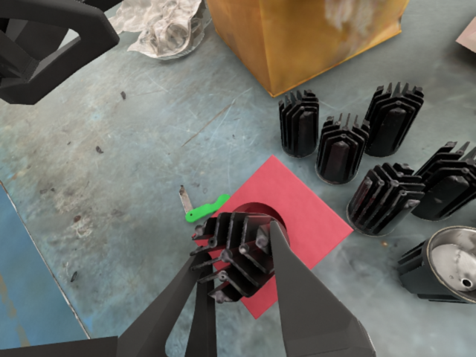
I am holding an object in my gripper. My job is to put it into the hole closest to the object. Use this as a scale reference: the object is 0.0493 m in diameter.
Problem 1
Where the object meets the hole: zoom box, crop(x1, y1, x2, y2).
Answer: crop(160, 170, 330, 340)
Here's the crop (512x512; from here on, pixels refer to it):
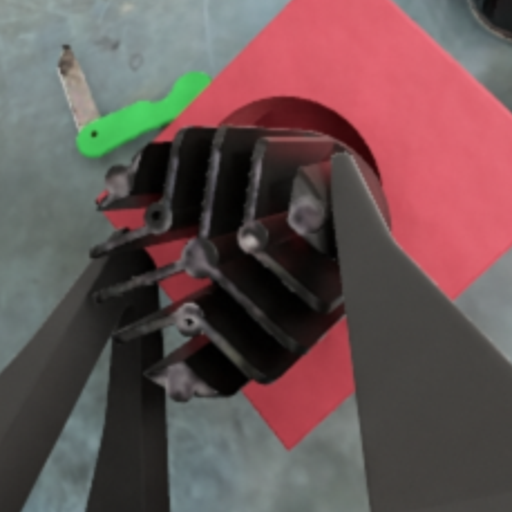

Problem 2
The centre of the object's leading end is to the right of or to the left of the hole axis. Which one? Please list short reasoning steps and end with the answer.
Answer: Leading end at (297, 223), hole at (283, 194)
Gap along the axis ≈ 1.7 mm
Pushed straight in, it lands at (298, 223)
Its miss has a component of 14.3 px to the right
Scale that way ≈ 3.63 px/mm
Offset = 14.3 / 3.63 = 3.9 mm
=> right

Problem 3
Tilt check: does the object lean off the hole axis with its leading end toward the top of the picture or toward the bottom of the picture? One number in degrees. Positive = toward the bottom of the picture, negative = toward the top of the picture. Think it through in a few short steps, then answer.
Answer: Leading end at (297, 223)
50 mm back along its center line: (242, 242)
If it were straight, that would be at (245, 258)
The difference has a component of 15.3 px toward the top of the picture
At about 5.26 px/mm, that's 15.3 / 5.26 = 2.9 mm
Its rear end leans asin(2.9 / 50) = 3° that way, so its leading end points toward the bottom of the picture
=> 3

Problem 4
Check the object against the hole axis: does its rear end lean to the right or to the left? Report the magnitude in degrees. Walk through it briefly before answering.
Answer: Leading end at (297, 223)
50 mm back along its center line: (242, 242)
If it were straight, that would be at (245, 258)
The difference has a component of 3.0 px to the left
At about 4.87 px/mm, that's 3.0 / 4.87 = 0.6 mm
Its rear end leans asin(0.6 / 50) = 1° that way, so its leading end points to the right
=> left, 1 deg

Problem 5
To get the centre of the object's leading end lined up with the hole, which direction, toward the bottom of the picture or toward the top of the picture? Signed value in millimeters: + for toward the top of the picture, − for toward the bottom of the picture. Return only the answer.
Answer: 7.3

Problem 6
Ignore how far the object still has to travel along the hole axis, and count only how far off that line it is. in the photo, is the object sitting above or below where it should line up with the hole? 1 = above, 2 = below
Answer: 2

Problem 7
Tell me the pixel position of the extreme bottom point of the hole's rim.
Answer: (284, 297)

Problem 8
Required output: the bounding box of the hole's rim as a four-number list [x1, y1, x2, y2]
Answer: [192, 96, 383, 297]

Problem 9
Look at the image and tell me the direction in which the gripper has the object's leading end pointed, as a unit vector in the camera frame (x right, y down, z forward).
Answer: [0.30, 0.20, 0.93]

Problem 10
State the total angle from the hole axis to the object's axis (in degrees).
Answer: 3 deg
